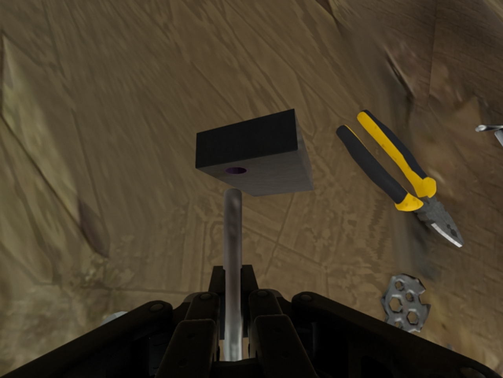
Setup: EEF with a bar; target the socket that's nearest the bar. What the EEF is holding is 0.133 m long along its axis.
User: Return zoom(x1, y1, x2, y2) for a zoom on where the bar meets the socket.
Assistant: zoom(190, 150, 290, 250)
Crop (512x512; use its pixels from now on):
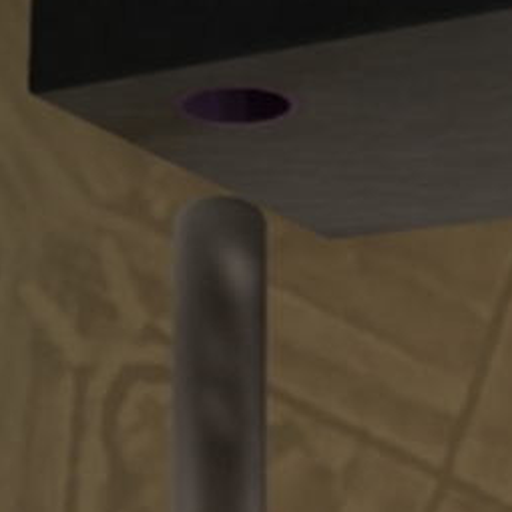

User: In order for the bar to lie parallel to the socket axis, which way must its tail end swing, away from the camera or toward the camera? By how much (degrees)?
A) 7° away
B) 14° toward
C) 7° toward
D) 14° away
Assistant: C

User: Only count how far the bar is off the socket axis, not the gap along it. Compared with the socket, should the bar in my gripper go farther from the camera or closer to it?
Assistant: It should go closer to the camera.

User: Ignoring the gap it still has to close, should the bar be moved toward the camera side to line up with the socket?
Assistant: Yes

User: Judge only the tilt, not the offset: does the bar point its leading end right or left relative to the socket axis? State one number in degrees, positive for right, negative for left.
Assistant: 0
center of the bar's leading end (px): [219, 194]
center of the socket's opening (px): [237, 106]
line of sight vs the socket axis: 71°
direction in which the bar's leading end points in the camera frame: [-0.02, -0.99, 0.12]
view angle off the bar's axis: 83°
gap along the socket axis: 11 mm
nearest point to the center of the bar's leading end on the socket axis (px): [238, 189]
